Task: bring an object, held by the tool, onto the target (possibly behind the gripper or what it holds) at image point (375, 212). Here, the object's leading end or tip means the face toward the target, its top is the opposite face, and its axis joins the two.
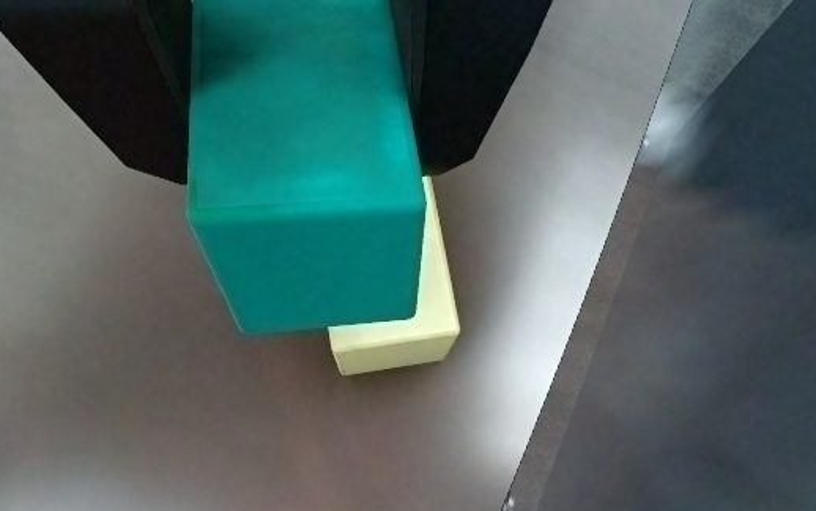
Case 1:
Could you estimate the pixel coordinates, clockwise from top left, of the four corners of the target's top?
(290, 95), (415, 85), (462, 334), (330, 354)
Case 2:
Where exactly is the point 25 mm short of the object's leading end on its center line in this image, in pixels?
(299, 67)
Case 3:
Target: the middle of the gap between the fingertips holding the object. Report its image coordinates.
(311, 146)
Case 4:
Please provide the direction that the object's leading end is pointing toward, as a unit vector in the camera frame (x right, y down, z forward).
[-0.09, 0.42, 0.90]
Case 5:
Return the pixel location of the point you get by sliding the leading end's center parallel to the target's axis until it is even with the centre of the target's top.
(326, 233)
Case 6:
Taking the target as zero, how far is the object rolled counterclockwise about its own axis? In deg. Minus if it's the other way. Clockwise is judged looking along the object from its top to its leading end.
-3
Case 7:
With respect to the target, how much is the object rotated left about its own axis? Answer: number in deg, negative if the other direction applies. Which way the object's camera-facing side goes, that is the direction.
3
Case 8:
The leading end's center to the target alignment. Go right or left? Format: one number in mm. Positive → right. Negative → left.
11.0
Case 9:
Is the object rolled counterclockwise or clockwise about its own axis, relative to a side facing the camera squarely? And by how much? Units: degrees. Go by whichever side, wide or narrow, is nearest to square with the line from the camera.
clockwise, 3°
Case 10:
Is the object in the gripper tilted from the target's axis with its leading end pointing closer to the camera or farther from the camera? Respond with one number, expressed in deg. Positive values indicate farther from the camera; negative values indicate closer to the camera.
-15
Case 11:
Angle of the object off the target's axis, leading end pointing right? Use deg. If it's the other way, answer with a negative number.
0
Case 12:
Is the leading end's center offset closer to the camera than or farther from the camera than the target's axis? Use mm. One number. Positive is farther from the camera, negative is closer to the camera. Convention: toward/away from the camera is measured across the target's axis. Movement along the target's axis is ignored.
-4.4
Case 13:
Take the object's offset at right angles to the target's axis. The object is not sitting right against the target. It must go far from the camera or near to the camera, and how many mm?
Far from the camera, by 4.4 mm.
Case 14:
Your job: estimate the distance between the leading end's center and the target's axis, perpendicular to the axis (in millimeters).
11.9 mm
